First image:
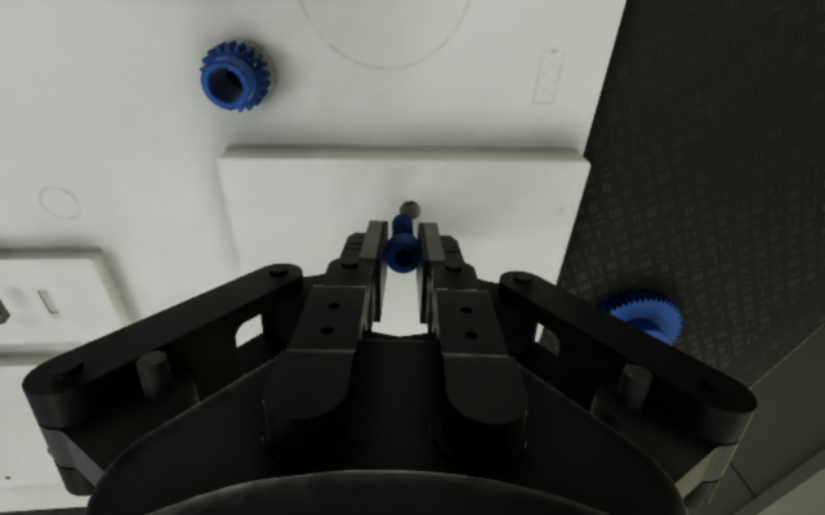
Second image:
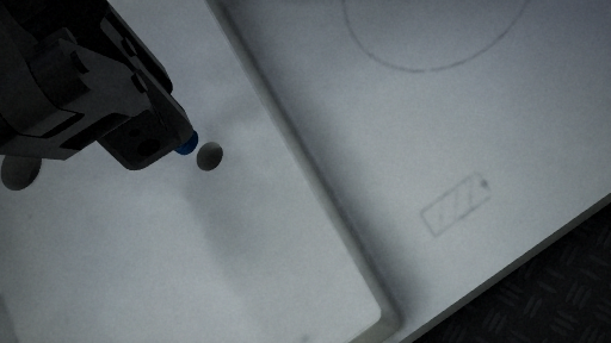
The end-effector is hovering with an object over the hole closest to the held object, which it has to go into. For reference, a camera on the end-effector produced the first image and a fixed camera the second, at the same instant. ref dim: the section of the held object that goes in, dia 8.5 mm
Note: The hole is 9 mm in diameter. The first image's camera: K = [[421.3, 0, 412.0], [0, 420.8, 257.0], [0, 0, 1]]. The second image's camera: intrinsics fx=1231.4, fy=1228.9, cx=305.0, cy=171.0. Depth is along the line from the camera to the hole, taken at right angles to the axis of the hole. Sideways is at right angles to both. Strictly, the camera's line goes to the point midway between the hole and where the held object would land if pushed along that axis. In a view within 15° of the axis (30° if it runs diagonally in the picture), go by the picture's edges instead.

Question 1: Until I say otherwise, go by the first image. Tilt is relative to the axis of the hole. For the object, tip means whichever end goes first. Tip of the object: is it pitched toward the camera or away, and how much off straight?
Away, 3°

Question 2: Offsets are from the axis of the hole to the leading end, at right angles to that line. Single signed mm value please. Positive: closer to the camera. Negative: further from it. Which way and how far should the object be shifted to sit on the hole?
1.0

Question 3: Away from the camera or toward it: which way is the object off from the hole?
away

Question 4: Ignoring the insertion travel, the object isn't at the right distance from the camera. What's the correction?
Bring it closer to the camera.

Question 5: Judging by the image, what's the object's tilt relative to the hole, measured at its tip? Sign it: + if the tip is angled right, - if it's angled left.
3°

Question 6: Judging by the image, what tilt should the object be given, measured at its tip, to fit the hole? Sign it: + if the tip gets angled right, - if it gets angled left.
-3°

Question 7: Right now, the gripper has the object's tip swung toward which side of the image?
Right

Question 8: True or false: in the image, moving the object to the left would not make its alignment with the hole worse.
False

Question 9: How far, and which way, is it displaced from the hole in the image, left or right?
4.1 mm left

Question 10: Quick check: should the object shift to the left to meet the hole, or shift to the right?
It should shift to the right.
